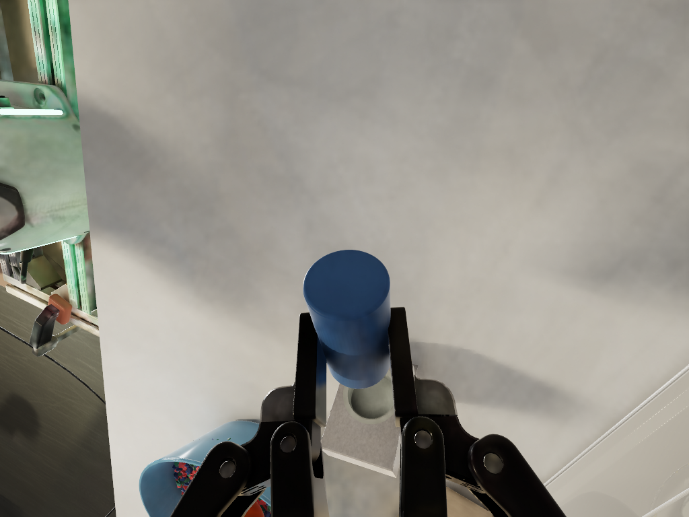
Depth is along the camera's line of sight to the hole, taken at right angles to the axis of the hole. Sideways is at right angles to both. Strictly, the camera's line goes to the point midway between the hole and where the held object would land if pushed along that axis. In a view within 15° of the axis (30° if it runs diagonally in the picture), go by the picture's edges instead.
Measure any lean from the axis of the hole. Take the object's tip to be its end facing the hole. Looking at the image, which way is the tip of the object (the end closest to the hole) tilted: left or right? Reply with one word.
left

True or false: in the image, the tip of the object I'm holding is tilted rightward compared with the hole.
False

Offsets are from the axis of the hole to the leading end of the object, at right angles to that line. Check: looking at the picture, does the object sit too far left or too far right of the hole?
Too far right

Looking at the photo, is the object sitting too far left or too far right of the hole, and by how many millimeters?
Too far right, 1.7 mm

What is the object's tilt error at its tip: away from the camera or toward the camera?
The tip is off by 2° away from the camera.

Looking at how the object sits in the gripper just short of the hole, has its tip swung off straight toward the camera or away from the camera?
Its tip has swung 2° away from the camera.

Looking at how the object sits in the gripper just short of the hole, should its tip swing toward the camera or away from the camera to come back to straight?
Its tip should swing 2° toward the camera.

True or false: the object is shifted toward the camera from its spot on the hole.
True

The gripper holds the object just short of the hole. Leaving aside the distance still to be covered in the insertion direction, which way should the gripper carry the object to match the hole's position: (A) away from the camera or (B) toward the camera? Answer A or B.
A

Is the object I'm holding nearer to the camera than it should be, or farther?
It's nearer than it should be.
